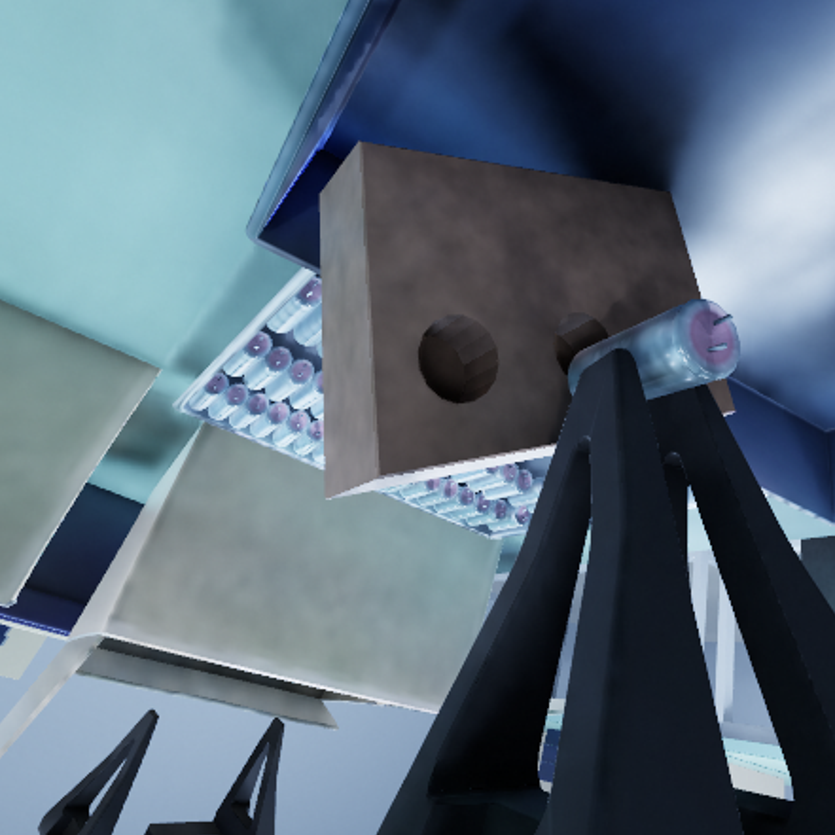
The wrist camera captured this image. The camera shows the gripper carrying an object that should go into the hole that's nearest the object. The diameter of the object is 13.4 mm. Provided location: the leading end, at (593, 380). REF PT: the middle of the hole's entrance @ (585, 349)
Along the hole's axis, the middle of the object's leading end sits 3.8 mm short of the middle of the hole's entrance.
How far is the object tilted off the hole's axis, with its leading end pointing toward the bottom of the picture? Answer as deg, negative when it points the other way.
-1

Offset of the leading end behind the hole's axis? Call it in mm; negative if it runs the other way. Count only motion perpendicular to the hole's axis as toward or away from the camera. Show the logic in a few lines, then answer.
Leading end at (593, 380), hole at (585, 349)
Gap along the axis ≈ 3.8 mm
Pushed straight in, it lands at (583, 384)
Its miss has a component of 15.2 px toward the viewer
Scale that way ≈ 3.44 px/mm
Offset = 15.2 / 3.44 = 4.4 mm
=> -4.4

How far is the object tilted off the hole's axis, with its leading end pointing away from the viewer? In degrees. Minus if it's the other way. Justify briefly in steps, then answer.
Leading end at (593, 380)
30 mm back along its center line: (674, 350)
If it were straight, that would be at (692, 339)
The difference has a component of 18.6 px toward the viewer
At about 3.58 px/mm, that's 18.6 / 3.58 = 5.2 mm
Its tail end leans asin(5.2 / 30) = 10° that way, so its leading end points away from the viewer
=> 10

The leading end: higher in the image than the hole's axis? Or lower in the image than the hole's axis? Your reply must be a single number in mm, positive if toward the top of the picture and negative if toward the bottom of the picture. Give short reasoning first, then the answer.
Leading end at (593, 380), hole at (585, 349)
Gap along the axis ≈ 3.8 mm
Pushed straight in, it lands at (583, 384)
Its miss has a component of 31.5 px toward the bottom of the picture
Scale that way ≈ 4.64 px/mm
Offset = 31.5 / 4.64 = 6.8 mm
=> -6.8

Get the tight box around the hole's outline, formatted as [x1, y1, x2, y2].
[554, 313, 614, 388]

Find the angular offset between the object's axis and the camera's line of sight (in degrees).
31
